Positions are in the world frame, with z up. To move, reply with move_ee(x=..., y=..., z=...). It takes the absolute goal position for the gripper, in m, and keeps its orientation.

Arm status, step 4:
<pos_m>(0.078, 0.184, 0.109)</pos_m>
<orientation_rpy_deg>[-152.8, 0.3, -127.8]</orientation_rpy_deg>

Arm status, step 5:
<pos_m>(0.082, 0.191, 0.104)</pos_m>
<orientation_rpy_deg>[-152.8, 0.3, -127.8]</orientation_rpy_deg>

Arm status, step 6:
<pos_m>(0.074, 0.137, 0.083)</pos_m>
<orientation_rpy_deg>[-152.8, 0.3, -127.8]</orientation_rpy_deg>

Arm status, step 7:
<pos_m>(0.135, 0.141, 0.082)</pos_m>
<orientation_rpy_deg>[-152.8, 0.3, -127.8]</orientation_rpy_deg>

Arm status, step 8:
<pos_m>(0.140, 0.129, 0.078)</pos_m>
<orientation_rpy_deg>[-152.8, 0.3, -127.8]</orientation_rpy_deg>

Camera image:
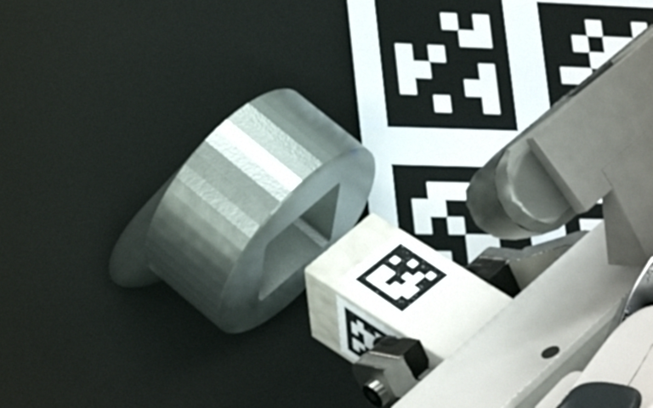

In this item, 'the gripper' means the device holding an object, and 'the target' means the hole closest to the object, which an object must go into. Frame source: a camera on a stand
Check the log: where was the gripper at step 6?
(0.074, 0.137, 0.083)
